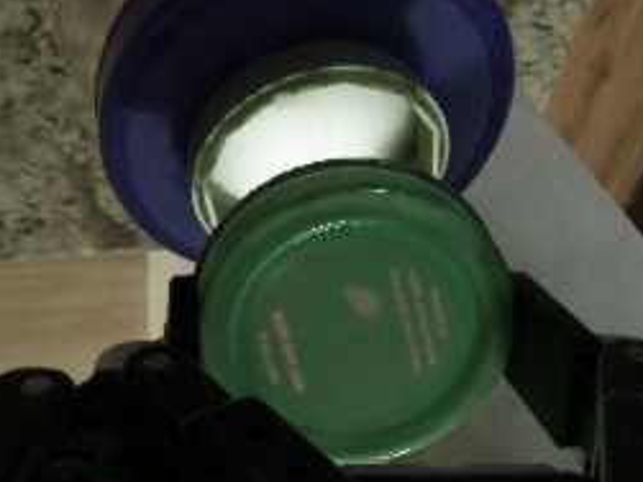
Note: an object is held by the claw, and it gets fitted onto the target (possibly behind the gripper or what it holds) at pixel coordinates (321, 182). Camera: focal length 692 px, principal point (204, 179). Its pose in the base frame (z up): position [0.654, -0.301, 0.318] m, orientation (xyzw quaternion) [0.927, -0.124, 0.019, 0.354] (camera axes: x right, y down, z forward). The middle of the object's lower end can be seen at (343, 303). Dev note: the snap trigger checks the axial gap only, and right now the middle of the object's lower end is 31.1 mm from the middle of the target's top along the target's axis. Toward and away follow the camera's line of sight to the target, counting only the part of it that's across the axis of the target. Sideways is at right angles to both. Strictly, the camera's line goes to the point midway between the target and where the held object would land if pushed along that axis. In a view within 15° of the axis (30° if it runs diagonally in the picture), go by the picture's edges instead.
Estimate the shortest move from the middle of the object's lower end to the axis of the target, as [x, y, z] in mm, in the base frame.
[3.7, 10.0, 0.0]
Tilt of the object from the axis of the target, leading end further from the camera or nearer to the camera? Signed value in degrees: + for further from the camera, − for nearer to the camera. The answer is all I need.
23
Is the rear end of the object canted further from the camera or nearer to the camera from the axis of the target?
Nearer
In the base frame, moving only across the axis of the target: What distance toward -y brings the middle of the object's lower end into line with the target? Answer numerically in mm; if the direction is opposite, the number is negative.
-10.0
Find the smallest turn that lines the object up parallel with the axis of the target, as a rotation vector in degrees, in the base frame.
[23, 2, 0]
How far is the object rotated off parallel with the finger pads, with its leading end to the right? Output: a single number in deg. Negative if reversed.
0
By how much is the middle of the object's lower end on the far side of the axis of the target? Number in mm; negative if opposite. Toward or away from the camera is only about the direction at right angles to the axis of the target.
9.4
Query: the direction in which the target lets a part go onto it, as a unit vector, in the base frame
[0.00, 0.00, -1.00]
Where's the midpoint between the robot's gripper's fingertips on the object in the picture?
(339, 299)
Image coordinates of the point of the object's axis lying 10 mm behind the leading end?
(352, 325)
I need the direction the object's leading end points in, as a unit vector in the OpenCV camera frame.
[0.00, -0.33, 0.94]
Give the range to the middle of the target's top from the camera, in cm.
18.1 cm
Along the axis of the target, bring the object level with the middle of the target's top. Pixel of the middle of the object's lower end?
(312, 212)
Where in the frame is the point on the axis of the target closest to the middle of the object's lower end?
(356, 272)
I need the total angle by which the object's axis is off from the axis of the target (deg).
23 degrees
